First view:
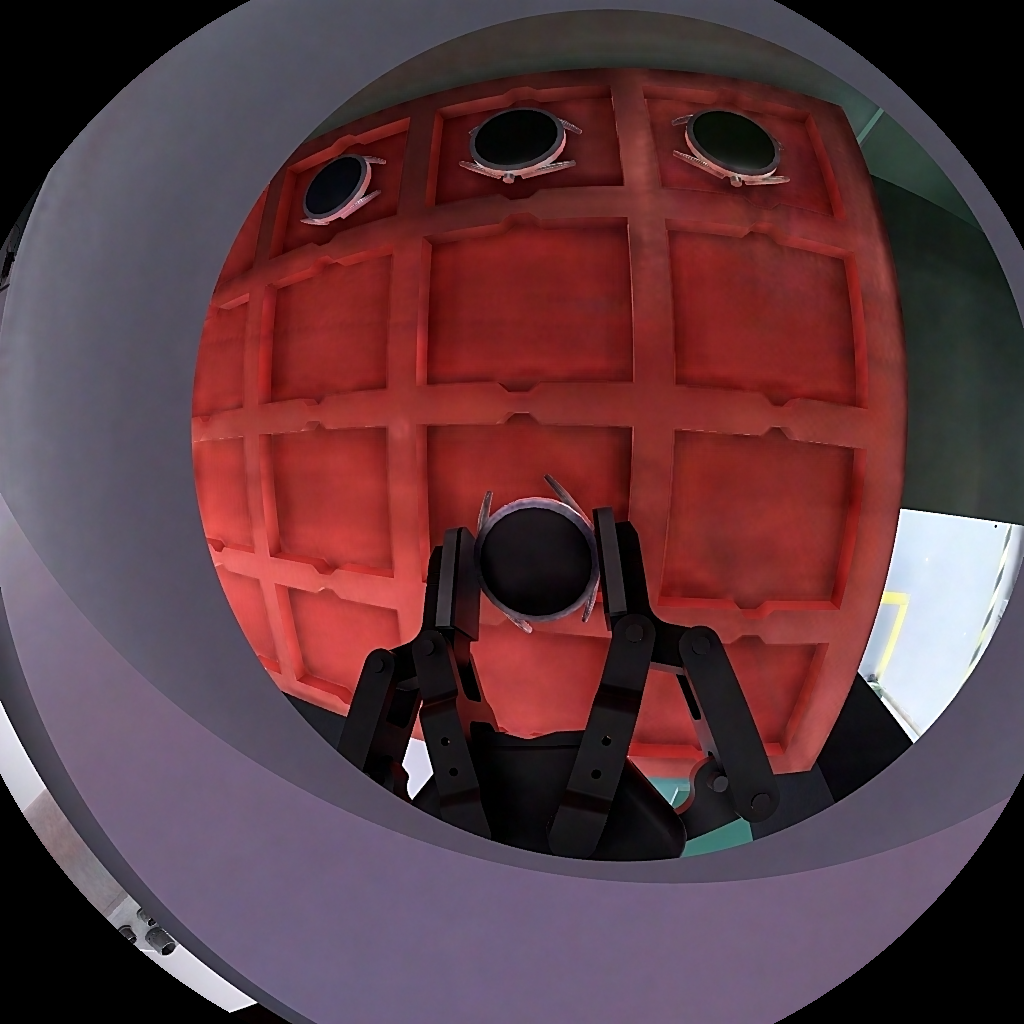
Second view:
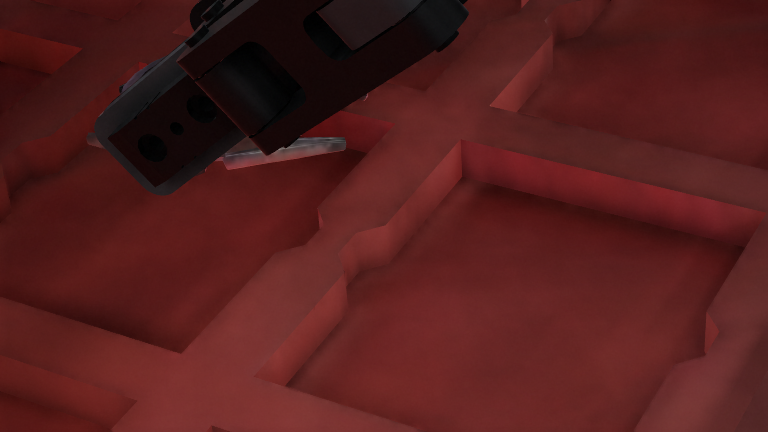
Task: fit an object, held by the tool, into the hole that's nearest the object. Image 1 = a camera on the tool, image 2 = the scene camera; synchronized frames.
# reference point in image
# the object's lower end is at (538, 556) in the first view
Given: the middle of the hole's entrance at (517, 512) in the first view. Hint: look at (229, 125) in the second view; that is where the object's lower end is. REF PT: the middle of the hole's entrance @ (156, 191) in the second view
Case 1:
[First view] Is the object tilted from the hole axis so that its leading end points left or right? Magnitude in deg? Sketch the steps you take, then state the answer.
Leading end at (538, 556)
10 mm back along its center line: (535, 563)
If it were straight, that would be at (533, 564)
The difference has a component of 1.5 px right
At about 2.77 px/mm, that's 1.5 / 2.77 = 0.5 mm
Its rear end leans asin(0.5 / 10) = 3° that way, so its leading end points left
So: 3 degrees left
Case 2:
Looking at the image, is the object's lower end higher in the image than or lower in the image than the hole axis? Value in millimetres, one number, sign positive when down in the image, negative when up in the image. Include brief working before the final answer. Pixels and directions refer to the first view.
Leading end at (538, 556), hole at (517, 512)
Gap along the axis ≈ 13.8 mm
Pushed straight in, it lands at (545, 546)
Its miss has a component of 32.4 px down in the image
Scale that way ≈ 2.36 px/mm
Offset = 32.4 / 2.36 = 13.7 mm
So: 13.7
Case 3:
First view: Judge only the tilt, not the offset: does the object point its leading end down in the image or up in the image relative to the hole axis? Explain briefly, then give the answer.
Leading end at (538, 556)
10 mm back along its center line: (535, 563)
If it were straight, that would be at (533, 564)
The difference has a component of 1.6 px up in the image
At about 2.66 px/mm, that's 1.6 / 2.66 = 0.6 mm
Its rear end leans asin(0.6 / 10) = 3° that way, so its leading end points down in the image
So: down
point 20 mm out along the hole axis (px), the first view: (504, 522)
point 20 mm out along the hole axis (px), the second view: (144, 116)
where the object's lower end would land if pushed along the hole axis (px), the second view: (236, 176)
